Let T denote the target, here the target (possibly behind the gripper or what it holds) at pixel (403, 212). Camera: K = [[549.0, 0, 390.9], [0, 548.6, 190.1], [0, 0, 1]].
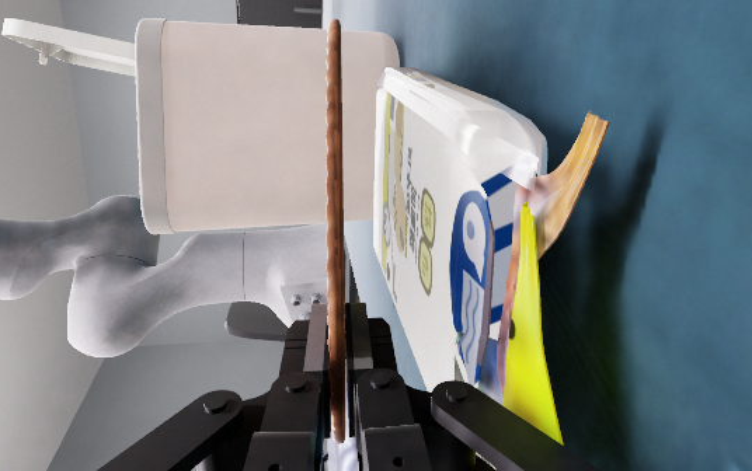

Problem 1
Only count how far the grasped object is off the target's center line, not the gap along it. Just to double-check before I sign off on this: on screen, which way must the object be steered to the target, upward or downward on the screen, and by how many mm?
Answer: Upward, 5.2 mm
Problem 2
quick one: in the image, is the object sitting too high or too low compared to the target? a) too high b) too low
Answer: b
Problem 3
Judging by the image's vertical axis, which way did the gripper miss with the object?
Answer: Down
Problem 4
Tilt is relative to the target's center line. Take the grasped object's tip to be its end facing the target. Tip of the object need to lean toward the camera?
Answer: No
